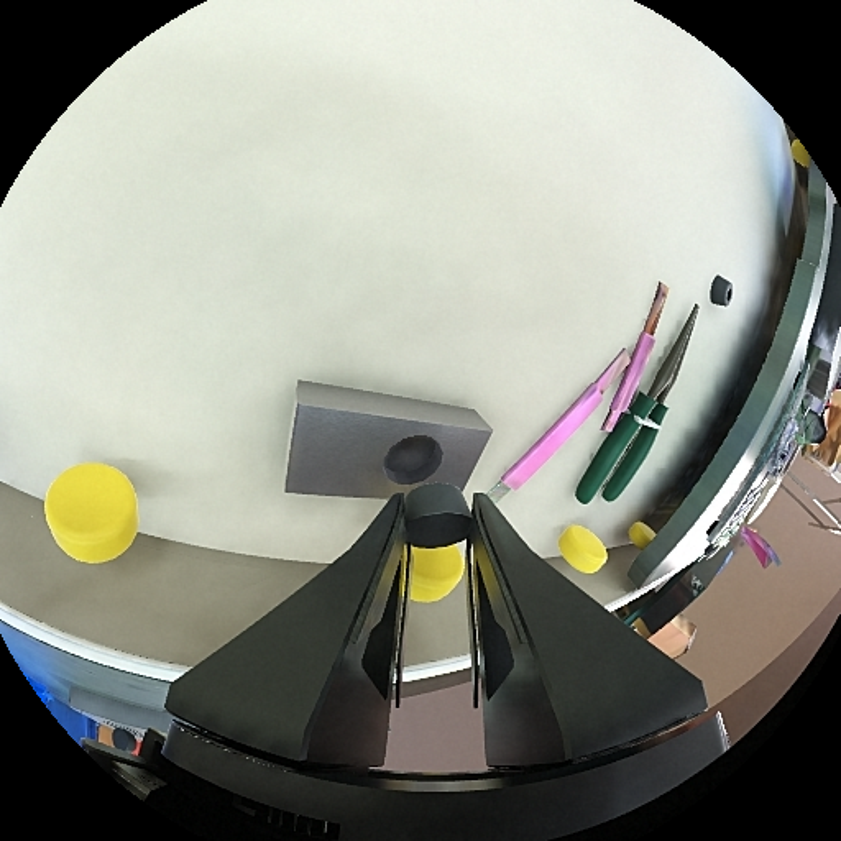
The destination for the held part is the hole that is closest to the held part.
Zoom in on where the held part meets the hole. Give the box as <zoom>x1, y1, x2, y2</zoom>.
<zoom>350, 400, 520, 570</zoom>
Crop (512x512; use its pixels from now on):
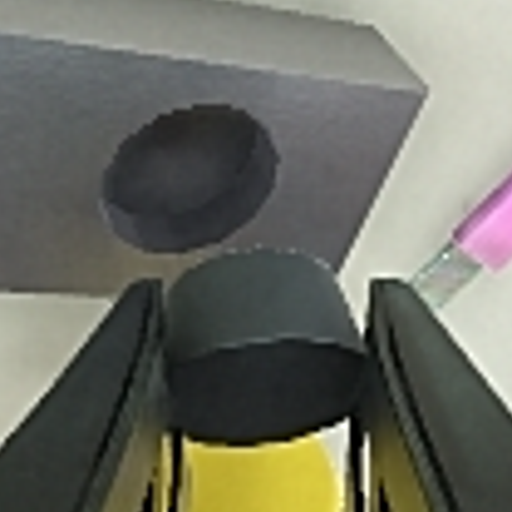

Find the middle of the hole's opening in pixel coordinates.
[191, 183]

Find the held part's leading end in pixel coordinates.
[249, 295]

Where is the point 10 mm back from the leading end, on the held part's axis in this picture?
[260, 382]

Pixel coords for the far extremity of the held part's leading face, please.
[273, 337]

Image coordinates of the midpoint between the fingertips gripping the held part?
[261, 333]

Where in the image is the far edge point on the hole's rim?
[220, 242]

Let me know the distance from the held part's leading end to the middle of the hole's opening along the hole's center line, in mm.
19.2

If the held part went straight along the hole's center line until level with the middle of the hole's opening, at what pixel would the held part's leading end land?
[191, 180]

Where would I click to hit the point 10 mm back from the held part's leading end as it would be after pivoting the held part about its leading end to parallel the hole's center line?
[285, 366]

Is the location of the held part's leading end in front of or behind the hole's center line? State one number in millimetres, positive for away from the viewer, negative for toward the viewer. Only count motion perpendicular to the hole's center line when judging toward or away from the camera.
-0.3

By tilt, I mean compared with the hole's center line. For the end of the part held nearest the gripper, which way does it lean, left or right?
left

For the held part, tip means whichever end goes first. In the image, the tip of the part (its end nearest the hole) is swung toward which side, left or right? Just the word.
right

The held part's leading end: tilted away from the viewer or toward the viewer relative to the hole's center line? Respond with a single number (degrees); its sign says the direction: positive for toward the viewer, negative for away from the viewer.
6.2
